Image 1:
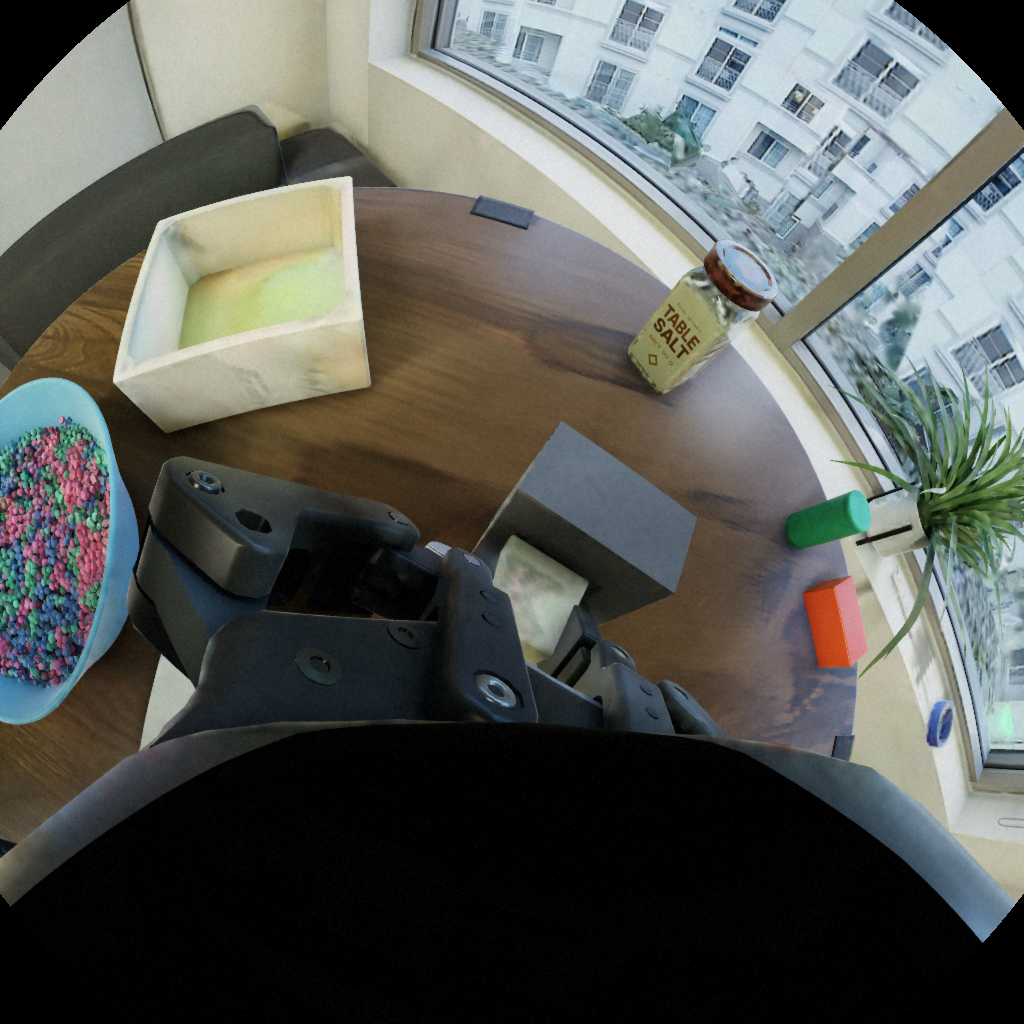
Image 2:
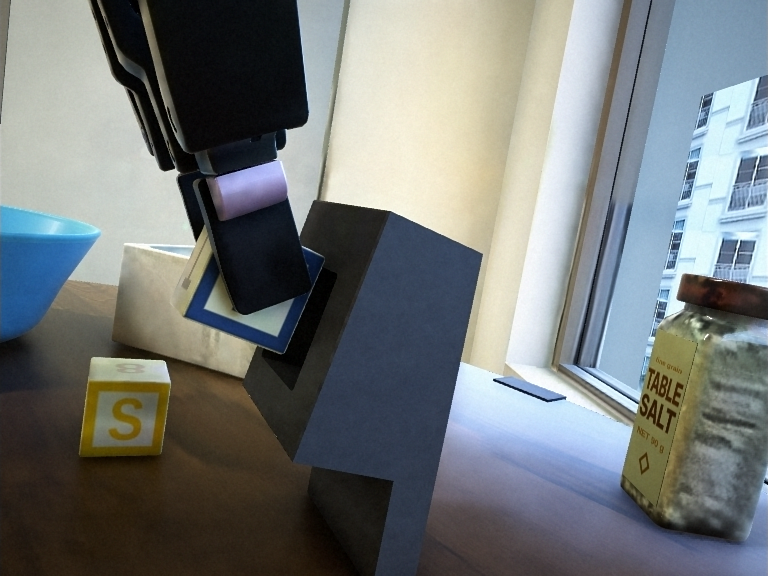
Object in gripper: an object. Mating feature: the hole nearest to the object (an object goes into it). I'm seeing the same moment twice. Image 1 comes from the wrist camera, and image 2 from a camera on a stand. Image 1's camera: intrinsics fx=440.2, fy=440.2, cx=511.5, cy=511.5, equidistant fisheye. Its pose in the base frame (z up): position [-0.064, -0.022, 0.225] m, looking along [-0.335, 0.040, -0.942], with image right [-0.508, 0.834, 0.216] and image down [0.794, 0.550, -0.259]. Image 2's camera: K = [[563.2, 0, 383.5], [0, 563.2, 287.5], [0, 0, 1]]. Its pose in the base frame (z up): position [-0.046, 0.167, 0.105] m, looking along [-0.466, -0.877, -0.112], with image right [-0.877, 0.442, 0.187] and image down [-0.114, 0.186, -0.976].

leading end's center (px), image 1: (536, 575)
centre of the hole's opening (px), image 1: (541, 576)
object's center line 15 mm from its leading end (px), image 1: (517, 609)
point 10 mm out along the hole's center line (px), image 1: (529, 598)
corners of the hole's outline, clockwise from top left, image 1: (517, 531), (604, 588), (560, 611), (487, 565)
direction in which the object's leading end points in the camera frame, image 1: [0.45, -0.68, 0.58]
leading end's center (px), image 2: (290, 300)
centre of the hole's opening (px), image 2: (296, 318)
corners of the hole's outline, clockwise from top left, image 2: (299, 256), (338, 274), (292, 392), (260, 355)
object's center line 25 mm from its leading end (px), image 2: (213, 267)
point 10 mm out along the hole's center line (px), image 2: (265, 309)
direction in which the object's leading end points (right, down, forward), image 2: [0.80, 0.39, 0.46]
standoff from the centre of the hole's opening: 3.0 mm
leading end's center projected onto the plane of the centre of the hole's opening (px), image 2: (298, 303)
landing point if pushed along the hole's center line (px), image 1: (540, 568)
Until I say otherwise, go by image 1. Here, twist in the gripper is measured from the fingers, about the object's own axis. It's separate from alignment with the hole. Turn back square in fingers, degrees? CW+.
+5°
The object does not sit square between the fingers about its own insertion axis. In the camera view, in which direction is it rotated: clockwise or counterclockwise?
Counterclockwise
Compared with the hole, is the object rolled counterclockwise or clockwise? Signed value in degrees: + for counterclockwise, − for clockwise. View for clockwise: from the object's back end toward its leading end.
5
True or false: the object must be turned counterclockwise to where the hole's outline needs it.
False
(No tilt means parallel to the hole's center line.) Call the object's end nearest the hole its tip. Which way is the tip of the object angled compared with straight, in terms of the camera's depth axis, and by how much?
Away from the camera, 4°
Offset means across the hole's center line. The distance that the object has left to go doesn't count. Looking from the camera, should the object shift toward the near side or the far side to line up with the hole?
Far side
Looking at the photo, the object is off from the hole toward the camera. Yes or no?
Yes
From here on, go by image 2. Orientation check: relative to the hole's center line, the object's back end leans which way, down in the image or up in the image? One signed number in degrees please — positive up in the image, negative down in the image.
4
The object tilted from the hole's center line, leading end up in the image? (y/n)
no
